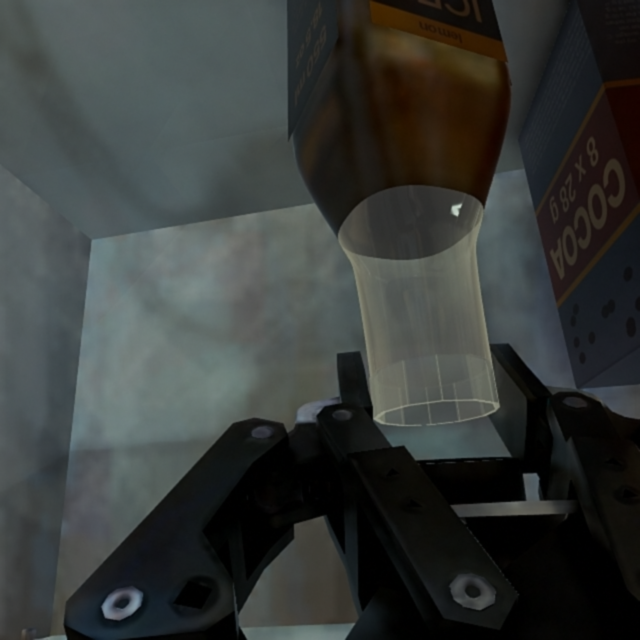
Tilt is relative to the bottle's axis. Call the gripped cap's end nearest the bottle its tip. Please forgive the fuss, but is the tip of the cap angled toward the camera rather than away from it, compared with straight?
Yes
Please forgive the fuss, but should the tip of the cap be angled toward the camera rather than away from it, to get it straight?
No
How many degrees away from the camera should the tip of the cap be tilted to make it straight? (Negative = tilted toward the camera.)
7.5°
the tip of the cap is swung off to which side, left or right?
right
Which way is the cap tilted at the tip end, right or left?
Right
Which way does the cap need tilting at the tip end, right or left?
Left
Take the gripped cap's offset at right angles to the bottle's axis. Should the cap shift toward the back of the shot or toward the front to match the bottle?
Toward the back
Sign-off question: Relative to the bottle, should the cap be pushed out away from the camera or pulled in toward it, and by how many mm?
Out away from the camera, 2.4 mm
